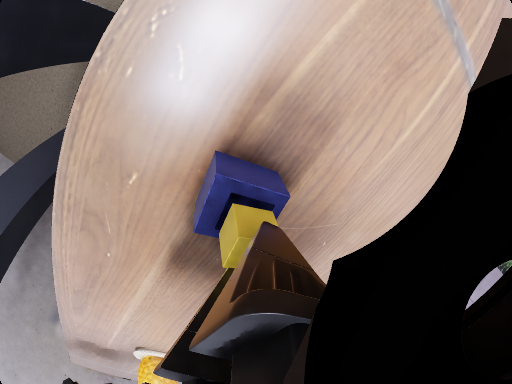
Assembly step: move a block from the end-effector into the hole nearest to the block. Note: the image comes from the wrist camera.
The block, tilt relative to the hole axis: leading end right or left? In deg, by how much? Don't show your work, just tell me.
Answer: left, 1 degree

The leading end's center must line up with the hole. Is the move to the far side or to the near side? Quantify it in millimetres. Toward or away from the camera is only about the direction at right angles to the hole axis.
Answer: 0 mm

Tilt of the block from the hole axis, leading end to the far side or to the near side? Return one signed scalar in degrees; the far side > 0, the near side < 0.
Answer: -3

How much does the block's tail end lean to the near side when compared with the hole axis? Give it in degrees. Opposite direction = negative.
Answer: -3

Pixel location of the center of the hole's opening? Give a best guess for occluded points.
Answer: (244, 217)

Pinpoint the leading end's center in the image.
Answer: (245, 222)

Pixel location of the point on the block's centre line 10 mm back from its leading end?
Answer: (248, 235)

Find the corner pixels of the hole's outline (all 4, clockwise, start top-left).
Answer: (231, 192), (275, 205), (255, 238), (214, 229)

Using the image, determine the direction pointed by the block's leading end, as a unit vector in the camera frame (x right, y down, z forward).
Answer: [-0.19, -0.59, 0.78]

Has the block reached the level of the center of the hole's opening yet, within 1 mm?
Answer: no

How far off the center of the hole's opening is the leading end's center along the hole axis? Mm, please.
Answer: 5 mm

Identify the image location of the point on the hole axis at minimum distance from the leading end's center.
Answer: (245, 222)

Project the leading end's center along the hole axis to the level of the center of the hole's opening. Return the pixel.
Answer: (244, 217)
